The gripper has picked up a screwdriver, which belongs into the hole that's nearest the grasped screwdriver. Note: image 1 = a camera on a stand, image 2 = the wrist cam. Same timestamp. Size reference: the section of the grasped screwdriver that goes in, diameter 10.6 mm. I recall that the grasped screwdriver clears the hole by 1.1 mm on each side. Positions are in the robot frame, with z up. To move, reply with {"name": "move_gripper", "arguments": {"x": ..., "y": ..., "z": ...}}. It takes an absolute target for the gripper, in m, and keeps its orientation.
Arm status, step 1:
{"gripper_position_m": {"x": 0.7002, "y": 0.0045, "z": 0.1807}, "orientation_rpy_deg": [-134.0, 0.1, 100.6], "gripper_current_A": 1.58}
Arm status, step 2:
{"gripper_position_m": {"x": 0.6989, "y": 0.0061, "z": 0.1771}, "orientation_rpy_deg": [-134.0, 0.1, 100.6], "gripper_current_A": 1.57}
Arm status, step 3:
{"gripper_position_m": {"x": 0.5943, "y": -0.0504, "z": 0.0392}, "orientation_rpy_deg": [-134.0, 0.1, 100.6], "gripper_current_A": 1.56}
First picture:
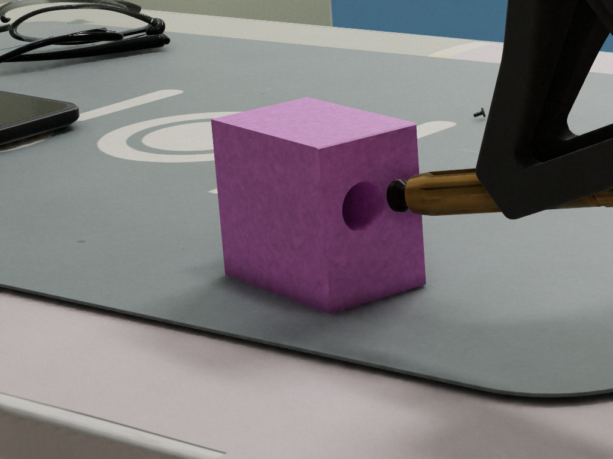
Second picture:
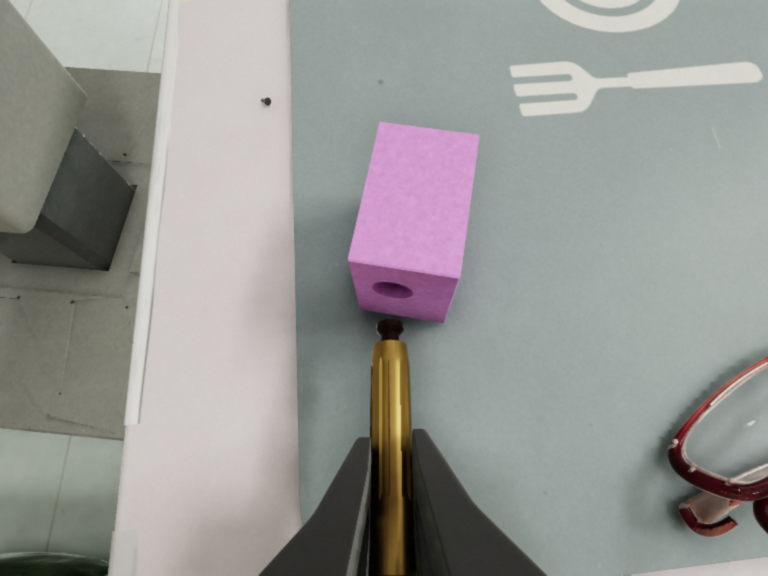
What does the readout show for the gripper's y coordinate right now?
-0.0504 m

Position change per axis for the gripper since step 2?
{"x": -0.1046, "y": -0.0565, "z": -0.1379}

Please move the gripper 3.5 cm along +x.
{"name": "move_gripper", "arguments": {"x": 0.6293, "y": -0.0504, "z": 0.0392}}
